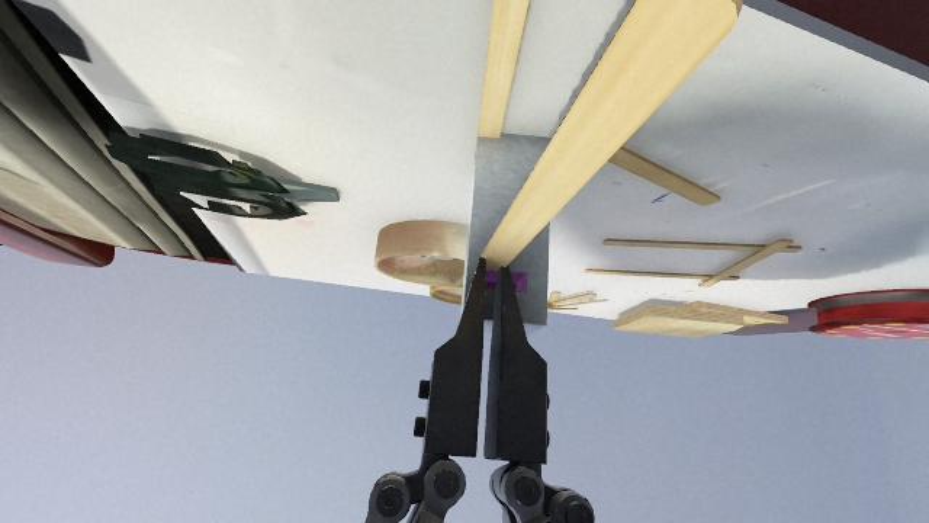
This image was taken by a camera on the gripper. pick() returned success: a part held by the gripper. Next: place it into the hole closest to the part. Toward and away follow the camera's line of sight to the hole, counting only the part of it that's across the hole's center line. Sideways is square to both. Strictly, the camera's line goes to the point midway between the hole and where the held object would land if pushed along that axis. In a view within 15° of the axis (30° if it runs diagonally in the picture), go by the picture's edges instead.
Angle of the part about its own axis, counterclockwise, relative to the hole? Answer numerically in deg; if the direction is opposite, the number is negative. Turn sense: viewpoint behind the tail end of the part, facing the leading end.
-22
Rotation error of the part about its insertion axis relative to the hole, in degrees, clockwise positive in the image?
+22
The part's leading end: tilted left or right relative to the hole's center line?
left
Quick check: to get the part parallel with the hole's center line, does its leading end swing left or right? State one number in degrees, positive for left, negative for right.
-4
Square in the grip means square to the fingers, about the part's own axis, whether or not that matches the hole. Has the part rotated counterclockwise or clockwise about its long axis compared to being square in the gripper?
clockwise
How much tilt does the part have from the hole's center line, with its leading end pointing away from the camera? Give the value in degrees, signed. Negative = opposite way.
0
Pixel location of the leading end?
(489, 265)
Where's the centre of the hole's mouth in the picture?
(504, 280)
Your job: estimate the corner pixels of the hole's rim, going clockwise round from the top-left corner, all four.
(486, 270), (524, 273), (523, 290), (485, 287)
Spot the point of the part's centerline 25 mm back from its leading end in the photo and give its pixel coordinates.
(503, 246)
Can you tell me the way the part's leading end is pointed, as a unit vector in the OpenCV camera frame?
[-0.11, 0.22, 0.97]
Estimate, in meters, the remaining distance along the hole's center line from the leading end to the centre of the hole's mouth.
Can't tell exactly from nearly end-on: about 0.0000 to 0.0110 m. A look from the side would help.
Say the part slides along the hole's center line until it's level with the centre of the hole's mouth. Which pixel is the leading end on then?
(488, 269)
